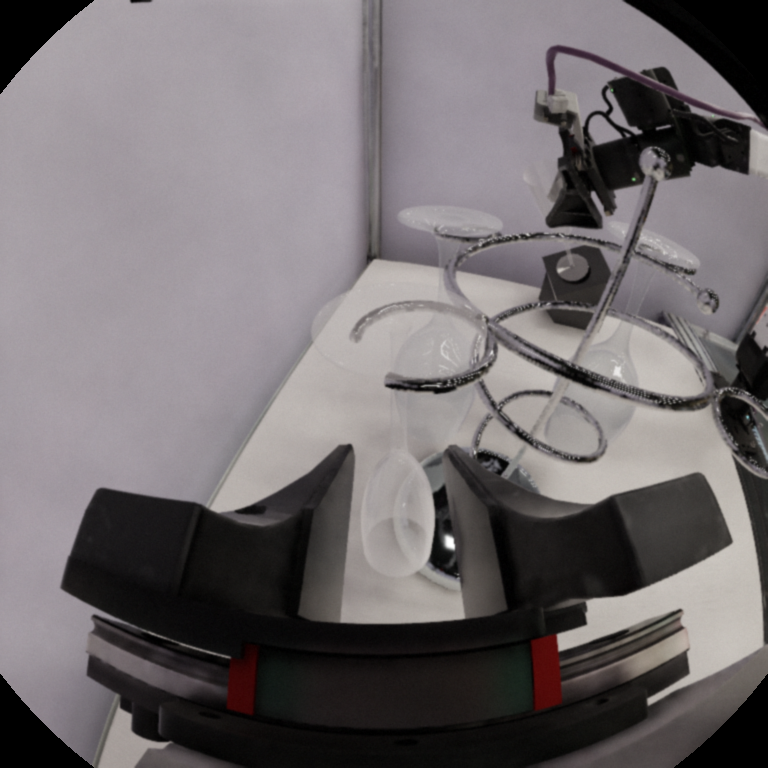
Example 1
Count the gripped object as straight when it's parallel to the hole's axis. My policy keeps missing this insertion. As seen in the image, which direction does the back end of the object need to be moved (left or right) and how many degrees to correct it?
Right, 2 degrees

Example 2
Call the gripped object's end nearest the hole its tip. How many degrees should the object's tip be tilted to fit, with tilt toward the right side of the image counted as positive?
-2°

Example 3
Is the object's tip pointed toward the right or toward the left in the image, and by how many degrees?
Toward the right, 2°

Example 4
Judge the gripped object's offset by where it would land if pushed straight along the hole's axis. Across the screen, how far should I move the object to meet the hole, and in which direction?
2.7 mm to the right

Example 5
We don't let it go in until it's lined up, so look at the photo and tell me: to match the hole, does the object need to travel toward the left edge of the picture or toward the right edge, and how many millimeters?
Toward the right edge, 2.7 mm

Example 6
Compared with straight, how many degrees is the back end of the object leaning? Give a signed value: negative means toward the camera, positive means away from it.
-2°

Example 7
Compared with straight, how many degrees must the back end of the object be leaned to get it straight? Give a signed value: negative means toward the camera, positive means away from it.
+2°

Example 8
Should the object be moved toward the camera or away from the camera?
toward the camera

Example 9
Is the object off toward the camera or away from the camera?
away from the camera

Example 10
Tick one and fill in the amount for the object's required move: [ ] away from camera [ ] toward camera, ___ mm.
Toward camera, 4.5 mm
